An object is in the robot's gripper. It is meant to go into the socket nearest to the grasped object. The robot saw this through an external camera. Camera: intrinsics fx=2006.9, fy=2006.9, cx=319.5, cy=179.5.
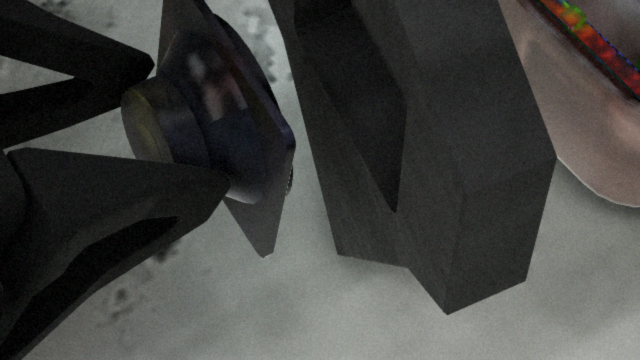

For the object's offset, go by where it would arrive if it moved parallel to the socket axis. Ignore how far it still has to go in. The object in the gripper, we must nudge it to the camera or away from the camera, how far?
To the camera, 26.8 mm.

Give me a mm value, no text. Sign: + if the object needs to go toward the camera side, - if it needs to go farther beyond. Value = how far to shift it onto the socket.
26.8

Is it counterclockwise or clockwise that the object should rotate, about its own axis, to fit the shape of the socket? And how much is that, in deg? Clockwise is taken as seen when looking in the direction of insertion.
1° clockwise

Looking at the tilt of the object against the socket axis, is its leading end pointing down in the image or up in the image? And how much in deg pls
1° up

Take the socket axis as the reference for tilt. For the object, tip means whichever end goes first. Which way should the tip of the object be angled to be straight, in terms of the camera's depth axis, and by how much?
Toward the camera, 9°
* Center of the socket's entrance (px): (346, 64)
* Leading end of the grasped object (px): (243, 105)
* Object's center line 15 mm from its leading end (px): (186, 130)
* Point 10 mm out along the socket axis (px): (304, 81)
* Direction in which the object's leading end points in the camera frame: [0.85, -0.39, 0.36]

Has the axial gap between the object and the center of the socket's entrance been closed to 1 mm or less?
No
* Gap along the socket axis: 19.5 mm
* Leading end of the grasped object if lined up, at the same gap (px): (265, 97)
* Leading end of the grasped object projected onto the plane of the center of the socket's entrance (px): (320, 74)
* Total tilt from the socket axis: 10°
